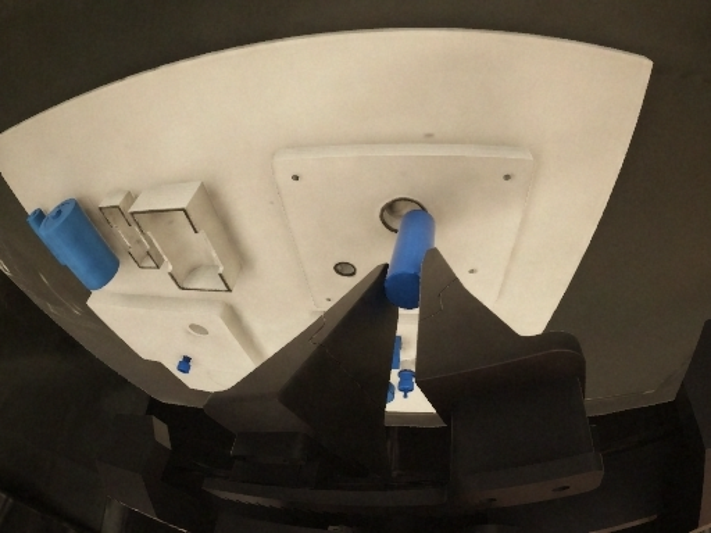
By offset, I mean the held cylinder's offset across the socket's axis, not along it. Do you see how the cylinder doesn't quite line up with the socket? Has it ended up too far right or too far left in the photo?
It's ended up too far right.

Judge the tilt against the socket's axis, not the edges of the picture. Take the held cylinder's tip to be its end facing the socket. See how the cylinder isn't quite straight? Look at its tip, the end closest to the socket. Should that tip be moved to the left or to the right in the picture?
Left

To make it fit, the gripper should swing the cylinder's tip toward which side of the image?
Left

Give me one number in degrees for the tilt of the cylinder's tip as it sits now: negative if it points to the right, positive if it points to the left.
-5°

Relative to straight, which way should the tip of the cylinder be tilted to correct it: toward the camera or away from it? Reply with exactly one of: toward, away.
toward

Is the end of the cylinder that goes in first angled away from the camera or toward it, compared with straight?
away
